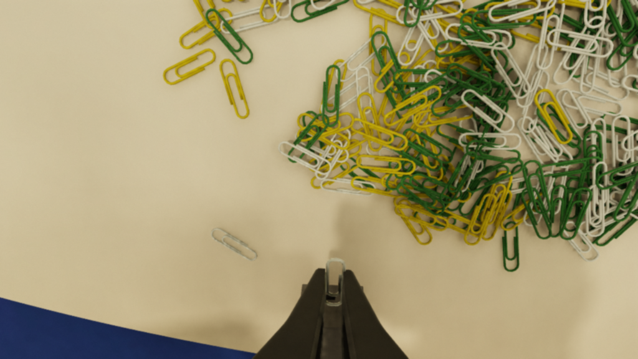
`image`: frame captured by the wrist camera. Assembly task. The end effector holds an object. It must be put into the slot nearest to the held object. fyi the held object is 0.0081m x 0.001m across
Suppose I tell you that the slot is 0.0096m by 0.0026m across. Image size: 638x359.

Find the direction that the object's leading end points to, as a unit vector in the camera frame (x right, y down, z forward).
[0.01, 0.81, 0.59]
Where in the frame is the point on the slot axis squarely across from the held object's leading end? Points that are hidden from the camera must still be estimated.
(324, 291)
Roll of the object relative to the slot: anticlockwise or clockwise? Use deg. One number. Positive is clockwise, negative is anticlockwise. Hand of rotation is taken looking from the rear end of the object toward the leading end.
2
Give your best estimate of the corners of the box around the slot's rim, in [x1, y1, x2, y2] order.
[313, 294, 335, 300]
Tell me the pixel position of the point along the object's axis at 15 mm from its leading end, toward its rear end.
(333, 283)
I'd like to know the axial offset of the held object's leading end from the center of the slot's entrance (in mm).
3.3
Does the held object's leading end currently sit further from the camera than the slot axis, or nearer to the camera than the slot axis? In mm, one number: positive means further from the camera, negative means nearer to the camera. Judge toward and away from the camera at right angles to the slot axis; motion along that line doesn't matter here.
-6.4
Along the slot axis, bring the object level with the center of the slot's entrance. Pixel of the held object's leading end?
(332, 310)
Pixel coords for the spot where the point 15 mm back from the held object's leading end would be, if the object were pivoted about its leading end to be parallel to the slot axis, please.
(333, 279)
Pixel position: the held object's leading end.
(333, 305)
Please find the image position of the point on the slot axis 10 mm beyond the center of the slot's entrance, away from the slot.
(324, 281)
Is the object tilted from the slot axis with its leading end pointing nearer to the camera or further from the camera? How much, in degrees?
6° further
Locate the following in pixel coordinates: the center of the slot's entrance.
(324, 297)
